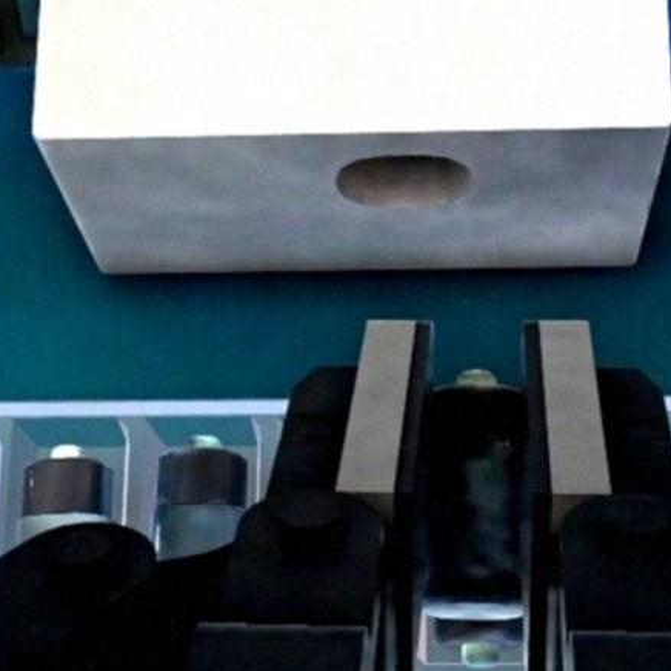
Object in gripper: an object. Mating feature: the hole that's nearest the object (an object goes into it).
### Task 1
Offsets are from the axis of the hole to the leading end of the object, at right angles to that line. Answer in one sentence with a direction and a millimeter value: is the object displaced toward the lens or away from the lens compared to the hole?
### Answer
It is displaced 4.2 mm toward the lens.
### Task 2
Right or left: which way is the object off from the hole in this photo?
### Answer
It's off to the right.
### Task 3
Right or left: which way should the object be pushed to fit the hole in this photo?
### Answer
It should be pushed to the left.
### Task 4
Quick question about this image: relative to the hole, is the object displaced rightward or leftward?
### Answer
It's displaced rightward.
